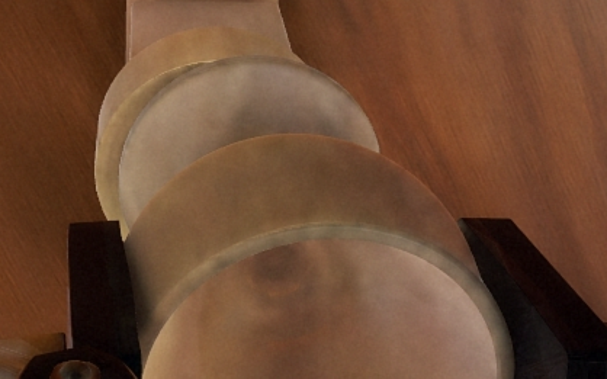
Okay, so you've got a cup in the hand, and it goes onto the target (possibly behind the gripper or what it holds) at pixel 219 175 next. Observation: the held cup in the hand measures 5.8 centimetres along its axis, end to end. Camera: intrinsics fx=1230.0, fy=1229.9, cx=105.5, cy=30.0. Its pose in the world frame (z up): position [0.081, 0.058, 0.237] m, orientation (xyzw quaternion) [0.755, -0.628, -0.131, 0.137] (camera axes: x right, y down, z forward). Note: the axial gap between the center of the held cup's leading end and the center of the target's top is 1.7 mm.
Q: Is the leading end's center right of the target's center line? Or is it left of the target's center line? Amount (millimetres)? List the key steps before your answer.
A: Leading end at (247, 171), target at (219, 175)
Gap along the axis ≈ 1.7 mm
Pushed straight on, it lands at (246, 166)
Its miss has a component of 28.0 px right
Scale that way ≈ 6.19 px/mm
Offset = 28.0 / 6.19 = 4.5 mm
Answer: 4.5 mm right
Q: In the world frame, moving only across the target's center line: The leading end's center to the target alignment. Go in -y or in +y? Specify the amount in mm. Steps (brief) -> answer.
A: Move right ≈ -4.5 mm, along [0.34, -0.94, 0.00]
Move away from the camera ≈ 0.9 mm, along [-0.94, -0.34, 0.00]
y: -4.5 × -0.94 + 0.9 × -0.34 = 3.9 mm
Answer: 3.9 mm +y
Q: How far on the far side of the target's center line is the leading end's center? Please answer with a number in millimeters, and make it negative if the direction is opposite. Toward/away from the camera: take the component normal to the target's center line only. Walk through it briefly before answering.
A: Leading end at (247, 171), target at (219, 175)
Gap along the axis ≈ 1.7 mm
Pushed straight on, it lands at (246, 166)
Its miss has a component of 4.7 px toward the camera
Scale that way ≈ 5.46 px/mm
Offset = 4.7 / 5.46 = 0.9 mm
Answer: -0.9
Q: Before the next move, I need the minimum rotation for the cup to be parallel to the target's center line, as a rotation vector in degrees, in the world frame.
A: [-4, -2, 0]
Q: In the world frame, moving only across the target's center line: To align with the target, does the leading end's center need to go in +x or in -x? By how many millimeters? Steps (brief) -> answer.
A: Move right ≈ -4.5 mm, along [0.34, -0.94, 0.00]
Move away from the camera ≈ 0.9 mm, along [-0.94, -0.34, 0.00]
x: -4.5 × 0.34 + 0.9 × -0.94 = -2.4 mm
Answer: 2.4 mm -x
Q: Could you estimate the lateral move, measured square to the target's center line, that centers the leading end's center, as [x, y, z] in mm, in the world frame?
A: [-2.3, 4.0, 0.0]
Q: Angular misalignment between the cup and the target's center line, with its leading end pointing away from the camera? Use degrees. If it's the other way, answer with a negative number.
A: 0
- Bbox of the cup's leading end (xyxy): [118, 52, 375, 282]
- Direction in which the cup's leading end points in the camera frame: [-0.04, -0.35, 0.93]
